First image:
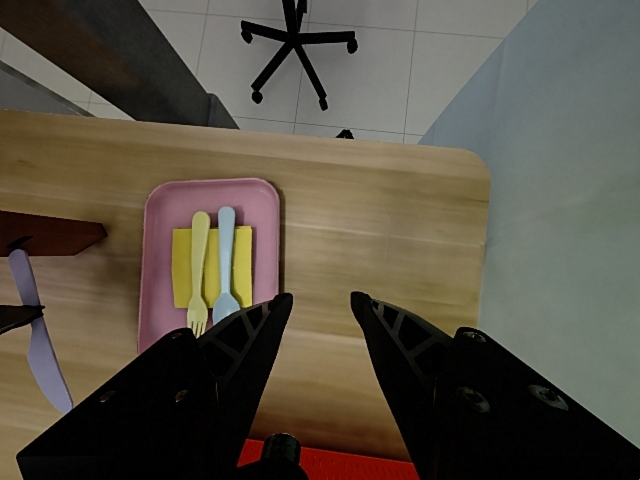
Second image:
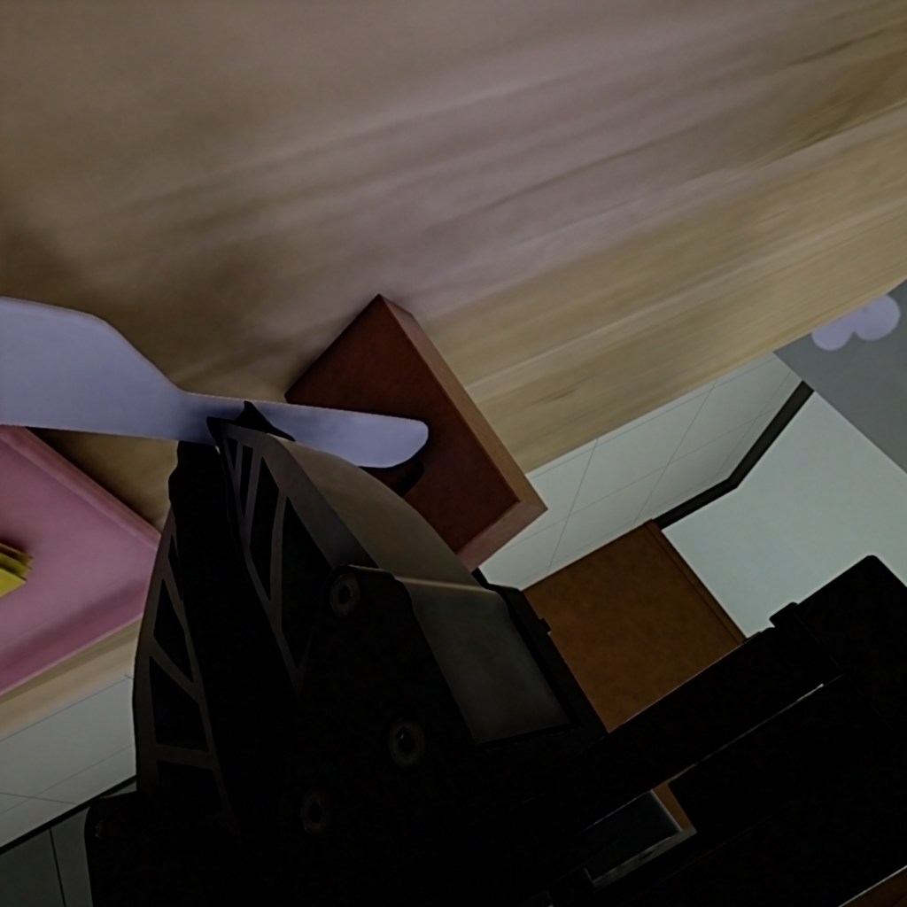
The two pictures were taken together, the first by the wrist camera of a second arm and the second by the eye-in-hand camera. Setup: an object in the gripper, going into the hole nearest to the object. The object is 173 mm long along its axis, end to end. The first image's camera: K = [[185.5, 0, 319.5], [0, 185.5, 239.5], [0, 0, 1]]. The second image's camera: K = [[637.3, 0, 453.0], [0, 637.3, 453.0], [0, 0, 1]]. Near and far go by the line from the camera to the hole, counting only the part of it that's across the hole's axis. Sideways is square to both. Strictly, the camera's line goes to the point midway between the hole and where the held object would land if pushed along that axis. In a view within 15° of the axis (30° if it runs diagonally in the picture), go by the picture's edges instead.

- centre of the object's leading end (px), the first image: (15, 250)
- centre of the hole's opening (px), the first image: (18, 241)
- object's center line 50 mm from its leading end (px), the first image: (27, 293)
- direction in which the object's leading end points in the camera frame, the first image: [-0.52, -0.83, 0.17]
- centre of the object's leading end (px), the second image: (416, 448)
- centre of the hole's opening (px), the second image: (397, 488)
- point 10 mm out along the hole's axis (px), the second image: (377, 484)
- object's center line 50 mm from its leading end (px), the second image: (305, 431)
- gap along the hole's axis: 2 mm
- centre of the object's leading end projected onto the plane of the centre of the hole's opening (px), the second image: (420, 450)
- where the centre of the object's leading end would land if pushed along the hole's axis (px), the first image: (14, 248)
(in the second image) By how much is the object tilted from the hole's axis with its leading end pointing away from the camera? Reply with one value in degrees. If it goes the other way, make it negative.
4.3
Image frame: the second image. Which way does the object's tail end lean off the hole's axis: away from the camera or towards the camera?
towards
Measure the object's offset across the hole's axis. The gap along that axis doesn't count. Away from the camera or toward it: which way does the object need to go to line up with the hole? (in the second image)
away
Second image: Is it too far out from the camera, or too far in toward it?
Too far in toward the camera, 5 mm.
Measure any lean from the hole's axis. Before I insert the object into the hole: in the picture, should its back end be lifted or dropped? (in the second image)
Lifted
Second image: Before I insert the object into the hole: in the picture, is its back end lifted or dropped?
Dropped
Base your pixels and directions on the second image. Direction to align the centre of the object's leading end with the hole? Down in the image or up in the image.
down
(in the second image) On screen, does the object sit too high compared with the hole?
Yes
